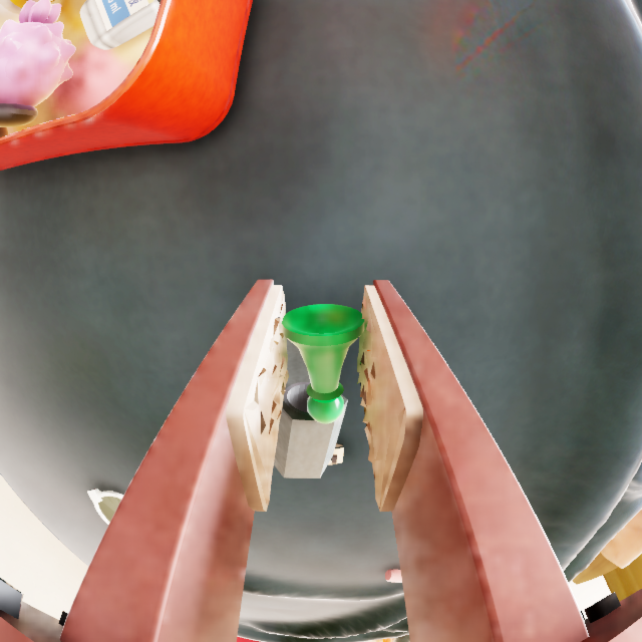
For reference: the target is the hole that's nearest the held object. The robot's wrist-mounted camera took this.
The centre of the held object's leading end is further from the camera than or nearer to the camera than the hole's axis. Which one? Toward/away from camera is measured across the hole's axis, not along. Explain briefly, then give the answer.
Leading end at (325, 418), hole at (310, 397)
Gap along the axis ≈ 0.1 mm
Pushed straight in, it lands at (325, 418)
Its miss has a component of 17.2 px nearer to the camera
Scale that way ≈ 2.47 px/mm
Offset = 17.2 / 2.47 = 7.0 mm
So: nearer
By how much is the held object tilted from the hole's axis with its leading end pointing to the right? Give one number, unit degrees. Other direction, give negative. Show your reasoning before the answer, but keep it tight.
Leading end at (325, 418)
20 mm back along its center line: (323, 345)
If it were straight, that would be at (341, 347)
The difference has a component of 18.1 px to the left
At about 4.74 px/mm, that's 18.1 / 4.74 = 3.8 mm
Its back end leans asin(3.8 / 20) = 11° that way, so its leading end points to the right
So: 11
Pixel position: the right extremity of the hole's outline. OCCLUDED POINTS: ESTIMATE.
(333, 402)
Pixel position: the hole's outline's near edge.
(306, 412)
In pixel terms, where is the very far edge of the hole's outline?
(313, 385)
